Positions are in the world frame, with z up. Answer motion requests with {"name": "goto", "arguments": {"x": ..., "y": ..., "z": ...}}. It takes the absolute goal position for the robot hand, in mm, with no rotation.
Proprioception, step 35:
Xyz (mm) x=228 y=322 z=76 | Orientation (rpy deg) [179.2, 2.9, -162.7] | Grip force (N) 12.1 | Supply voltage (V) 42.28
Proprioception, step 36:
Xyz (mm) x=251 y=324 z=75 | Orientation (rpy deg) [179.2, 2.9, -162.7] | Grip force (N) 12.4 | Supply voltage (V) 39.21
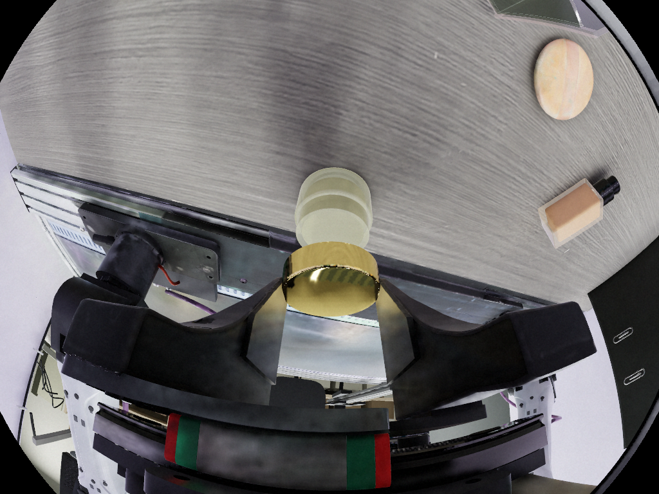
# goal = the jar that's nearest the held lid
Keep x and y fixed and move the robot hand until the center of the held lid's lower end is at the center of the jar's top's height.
{"name": "goto", "arguments": {"x": 251, "y": 324, "z": 48}}

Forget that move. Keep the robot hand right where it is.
{"name": "goto", "arguments": {"x": 251, "y": 324, "z": 75}}

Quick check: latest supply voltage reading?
39.21 V
